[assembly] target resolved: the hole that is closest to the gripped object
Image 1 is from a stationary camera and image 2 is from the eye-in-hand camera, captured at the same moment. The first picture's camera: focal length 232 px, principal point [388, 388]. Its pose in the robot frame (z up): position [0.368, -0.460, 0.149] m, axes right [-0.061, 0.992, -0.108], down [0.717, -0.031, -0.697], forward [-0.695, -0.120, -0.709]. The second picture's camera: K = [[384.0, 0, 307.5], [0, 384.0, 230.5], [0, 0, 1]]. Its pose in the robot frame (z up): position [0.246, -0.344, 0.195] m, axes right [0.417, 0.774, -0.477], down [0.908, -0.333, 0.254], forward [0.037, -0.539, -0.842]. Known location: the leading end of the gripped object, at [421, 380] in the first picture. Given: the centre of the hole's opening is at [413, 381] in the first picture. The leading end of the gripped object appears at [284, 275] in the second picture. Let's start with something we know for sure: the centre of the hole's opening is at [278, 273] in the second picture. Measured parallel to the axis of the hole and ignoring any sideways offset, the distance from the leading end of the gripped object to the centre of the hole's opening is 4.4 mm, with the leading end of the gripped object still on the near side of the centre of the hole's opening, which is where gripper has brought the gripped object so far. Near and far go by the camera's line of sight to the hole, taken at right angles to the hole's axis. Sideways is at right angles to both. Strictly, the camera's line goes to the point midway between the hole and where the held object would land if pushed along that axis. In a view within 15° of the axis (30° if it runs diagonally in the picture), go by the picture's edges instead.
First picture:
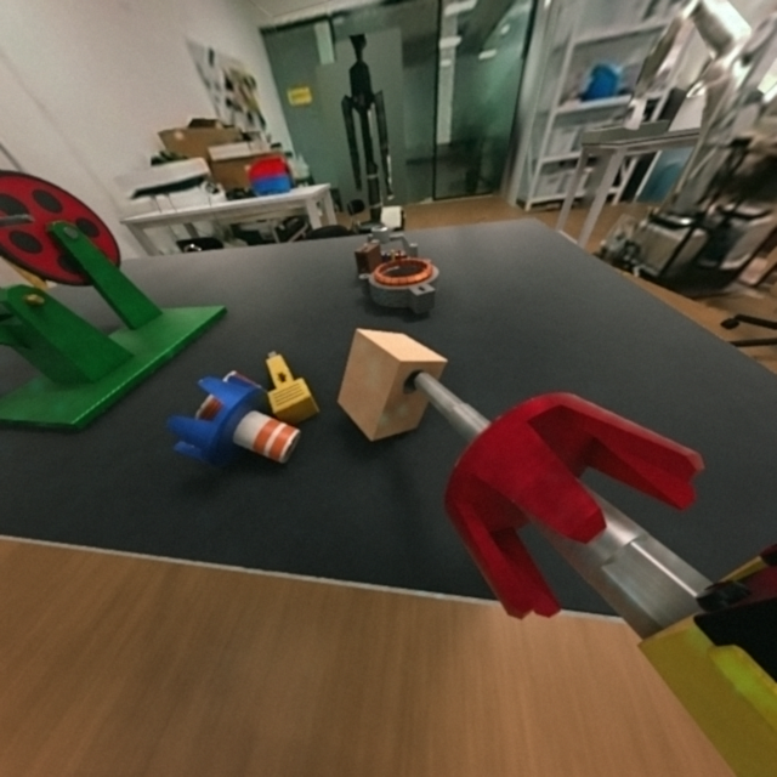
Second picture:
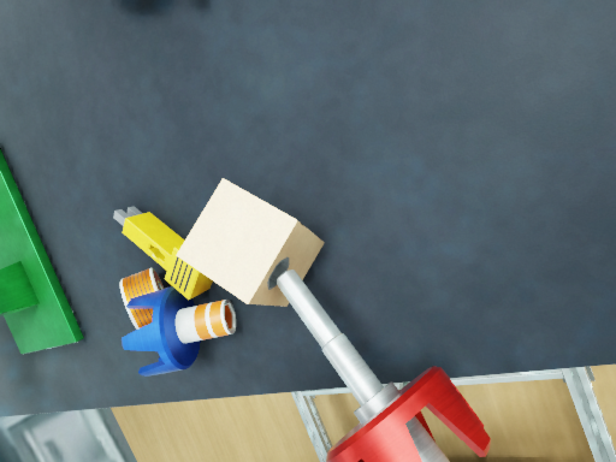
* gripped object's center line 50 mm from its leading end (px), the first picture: [476, 430]
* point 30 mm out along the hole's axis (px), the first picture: [451, 410]
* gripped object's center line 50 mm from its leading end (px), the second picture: [350, 365]
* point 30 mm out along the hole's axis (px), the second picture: [330, 306]
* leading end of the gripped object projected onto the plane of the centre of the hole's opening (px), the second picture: [277, 271]
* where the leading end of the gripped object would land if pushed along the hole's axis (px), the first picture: [416, 376]
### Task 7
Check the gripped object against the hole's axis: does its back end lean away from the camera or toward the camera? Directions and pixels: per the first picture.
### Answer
toward
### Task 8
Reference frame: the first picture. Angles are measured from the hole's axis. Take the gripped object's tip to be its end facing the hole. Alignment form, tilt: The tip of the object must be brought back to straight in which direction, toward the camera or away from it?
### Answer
The tip must be brought back 20° toward the camera.
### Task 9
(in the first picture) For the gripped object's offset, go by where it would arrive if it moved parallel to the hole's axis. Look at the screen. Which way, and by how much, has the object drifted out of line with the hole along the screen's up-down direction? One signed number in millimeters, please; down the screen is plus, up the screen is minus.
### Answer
-3.6 mm
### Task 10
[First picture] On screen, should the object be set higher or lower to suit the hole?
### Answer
lower
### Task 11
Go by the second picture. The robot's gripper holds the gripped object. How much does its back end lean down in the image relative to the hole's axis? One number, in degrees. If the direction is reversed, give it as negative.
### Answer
20
